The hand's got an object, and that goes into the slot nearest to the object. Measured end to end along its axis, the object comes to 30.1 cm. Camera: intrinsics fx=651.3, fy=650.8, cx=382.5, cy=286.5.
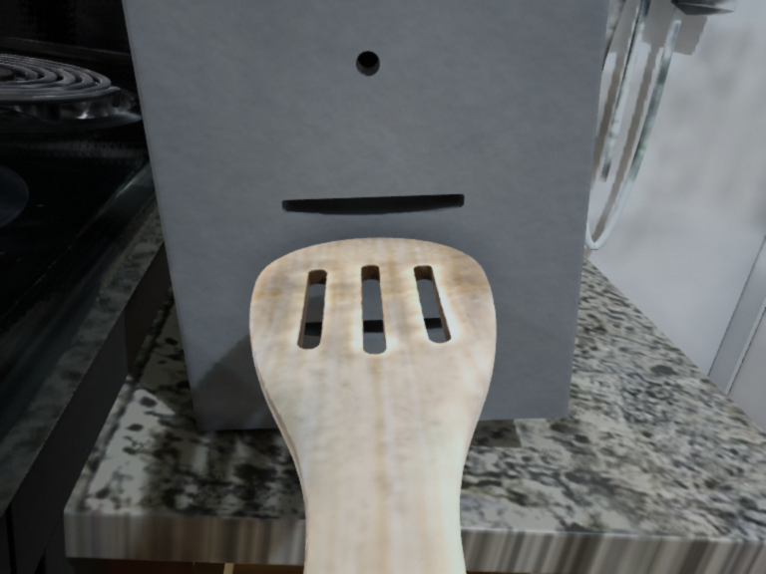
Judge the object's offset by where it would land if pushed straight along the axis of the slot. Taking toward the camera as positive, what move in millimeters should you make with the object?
6.6 mm

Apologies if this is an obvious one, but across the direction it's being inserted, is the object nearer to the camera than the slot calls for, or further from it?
further

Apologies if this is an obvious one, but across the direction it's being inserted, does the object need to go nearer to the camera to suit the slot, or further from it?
nearer

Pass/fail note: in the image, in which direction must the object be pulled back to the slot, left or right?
Right

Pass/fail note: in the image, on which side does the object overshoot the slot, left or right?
Left
